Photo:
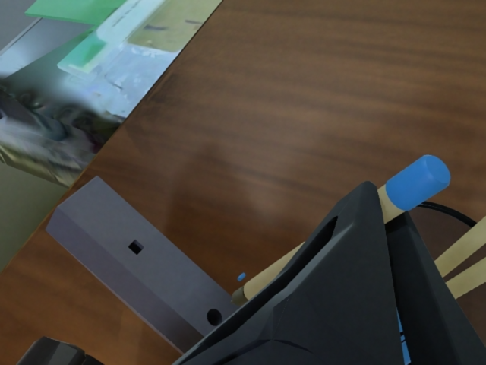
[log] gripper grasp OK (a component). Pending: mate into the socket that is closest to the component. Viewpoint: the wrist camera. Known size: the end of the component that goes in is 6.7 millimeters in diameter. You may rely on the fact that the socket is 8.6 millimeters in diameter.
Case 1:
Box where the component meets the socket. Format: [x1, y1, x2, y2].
[150, 235, 280, 365]
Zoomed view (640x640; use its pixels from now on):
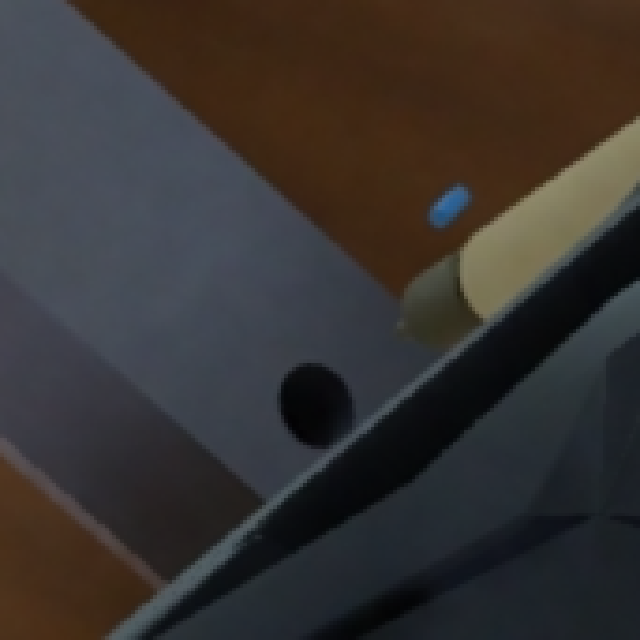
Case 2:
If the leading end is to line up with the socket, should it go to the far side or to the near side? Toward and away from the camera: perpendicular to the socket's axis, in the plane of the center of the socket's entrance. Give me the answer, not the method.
far side
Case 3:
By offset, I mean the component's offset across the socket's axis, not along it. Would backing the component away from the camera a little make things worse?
No
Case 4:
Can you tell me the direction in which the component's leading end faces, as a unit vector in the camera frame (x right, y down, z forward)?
[-0.45, 0.49, 0.75]
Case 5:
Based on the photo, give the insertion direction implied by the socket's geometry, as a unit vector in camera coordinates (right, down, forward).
[-0.52, 0.51, 0.68]
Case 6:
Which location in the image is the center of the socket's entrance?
[316, 405]
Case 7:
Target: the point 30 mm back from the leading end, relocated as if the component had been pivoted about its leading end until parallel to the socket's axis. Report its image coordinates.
[589, 210]
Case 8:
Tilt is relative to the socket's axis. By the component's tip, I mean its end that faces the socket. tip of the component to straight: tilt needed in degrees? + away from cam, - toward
-5.5°
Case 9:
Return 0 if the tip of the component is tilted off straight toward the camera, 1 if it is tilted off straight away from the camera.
1
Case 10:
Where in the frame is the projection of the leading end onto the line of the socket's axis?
[474, 303]
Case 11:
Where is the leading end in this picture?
[400, 334]
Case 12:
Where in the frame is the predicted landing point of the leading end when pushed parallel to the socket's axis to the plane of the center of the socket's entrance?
[244, 436]
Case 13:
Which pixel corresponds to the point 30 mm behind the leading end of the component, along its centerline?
[564, 225]
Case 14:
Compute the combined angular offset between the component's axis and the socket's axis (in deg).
5.5°
